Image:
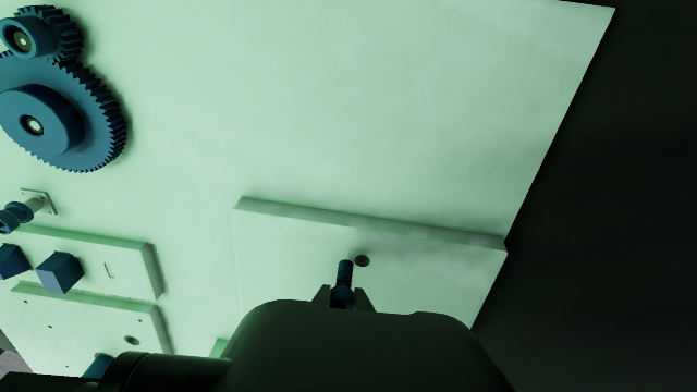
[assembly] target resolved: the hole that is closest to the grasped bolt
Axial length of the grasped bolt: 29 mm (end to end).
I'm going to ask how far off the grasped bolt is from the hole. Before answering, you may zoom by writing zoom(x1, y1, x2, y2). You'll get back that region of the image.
zoom(280, 220, 390, 330)
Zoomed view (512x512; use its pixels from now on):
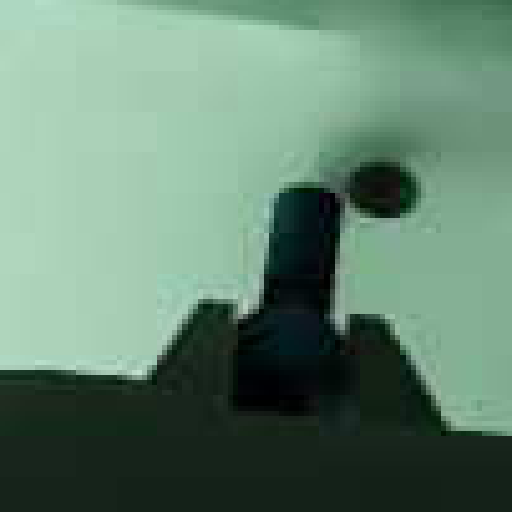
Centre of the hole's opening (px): (383, 191)
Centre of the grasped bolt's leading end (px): (308, 204)
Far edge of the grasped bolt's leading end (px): (306, 227)
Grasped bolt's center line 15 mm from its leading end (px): (294, 303)
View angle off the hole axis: 44°
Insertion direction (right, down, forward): [0.11, -0.54, 0.83]
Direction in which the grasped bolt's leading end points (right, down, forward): [0.10, -0.58, 0.81]
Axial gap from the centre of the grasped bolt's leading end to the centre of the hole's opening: 4 mm
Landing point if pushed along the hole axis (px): (312, 181)

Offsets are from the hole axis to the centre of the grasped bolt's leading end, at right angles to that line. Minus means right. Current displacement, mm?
9 mm

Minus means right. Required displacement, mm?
-9 mm

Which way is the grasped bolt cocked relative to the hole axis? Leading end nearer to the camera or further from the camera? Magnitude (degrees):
3° nearer

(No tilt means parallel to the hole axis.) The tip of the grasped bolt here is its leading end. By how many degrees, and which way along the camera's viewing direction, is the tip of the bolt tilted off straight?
3° toward the camera
